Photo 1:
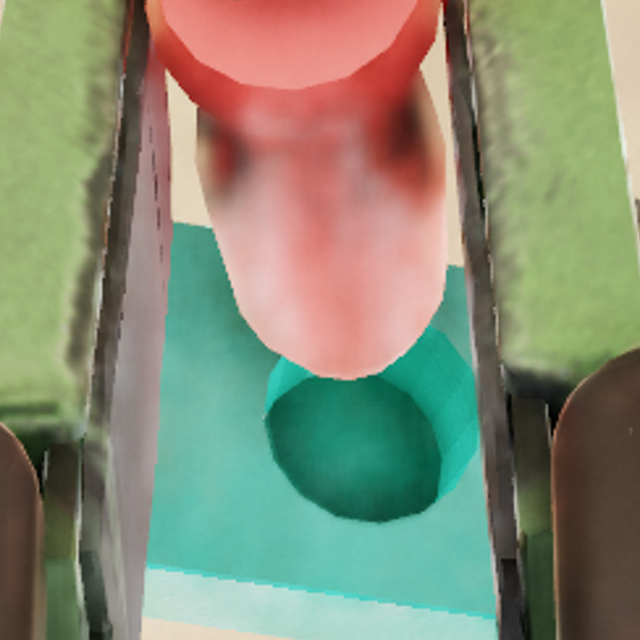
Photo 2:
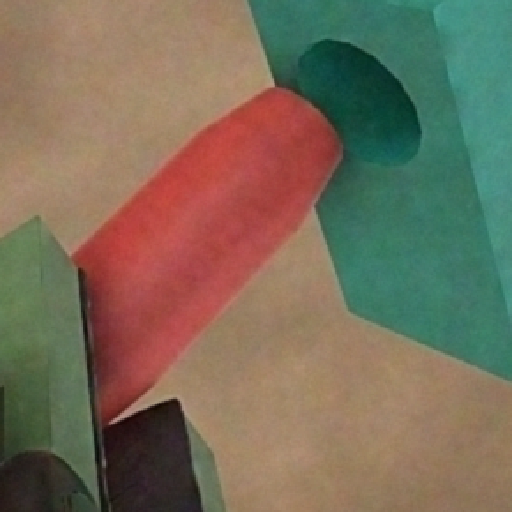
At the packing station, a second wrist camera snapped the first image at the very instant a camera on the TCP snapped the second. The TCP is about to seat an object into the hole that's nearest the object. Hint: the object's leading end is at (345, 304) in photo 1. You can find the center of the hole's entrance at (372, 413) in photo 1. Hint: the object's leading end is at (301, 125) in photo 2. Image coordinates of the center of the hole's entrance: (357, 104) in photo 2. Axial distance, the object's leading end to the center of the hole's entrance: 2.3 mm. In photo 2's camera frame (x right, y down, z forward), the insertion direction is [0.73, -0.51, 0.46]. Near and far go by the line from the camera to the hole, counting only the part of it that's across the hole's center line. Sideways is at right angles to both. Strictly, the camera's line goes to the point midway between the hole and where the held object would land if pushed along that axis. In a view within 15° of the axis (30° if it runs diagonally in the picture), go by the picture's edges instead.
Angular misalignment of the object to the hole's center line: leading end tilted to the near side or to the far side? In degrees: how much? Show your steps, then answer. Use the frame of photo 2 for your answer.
Leading end at (301, 125)
30 mm back along its center line: (126, 305)
If it were straight, that would be at (119, 281)
The difference has a component of 12.0 px to the far side
At about 3.41 px/mm, that's 12.0 / 3.41 = 3.5 mm
Its tail end leans asin(3.5 / 30) = 7° that way, so its leading end points to the near side
Answer: 7° to the near side
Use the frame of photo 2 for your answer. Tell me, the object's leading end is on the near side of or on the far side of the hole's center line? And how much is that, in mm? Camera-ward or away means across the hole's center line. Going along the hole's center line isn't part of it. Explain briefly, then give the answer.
Leading end at (301, 125), hole at (357, 104)
Gap along the axis ≈ 2.3 mm
Pushed straight in, it lands at (313, 115)
Its miss has a component of 39.8 px to the far side
Scale that way ≈ 4.95 px/mm
Offset = 39.8 / 4.95 = 8.0 mm
Answer: 8.0 mm to the far side
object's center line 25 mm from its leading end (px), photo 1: (327, 199)
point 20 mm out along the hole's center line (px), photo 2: (238, 207)
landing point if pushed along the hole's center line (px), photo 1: (343, 311)
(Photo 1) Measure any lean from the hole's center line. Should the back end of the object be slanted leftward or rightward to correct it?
It should be slanted rightward.
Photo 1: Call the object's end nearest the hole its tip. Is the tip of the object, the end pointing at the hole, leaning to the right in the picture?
Yes
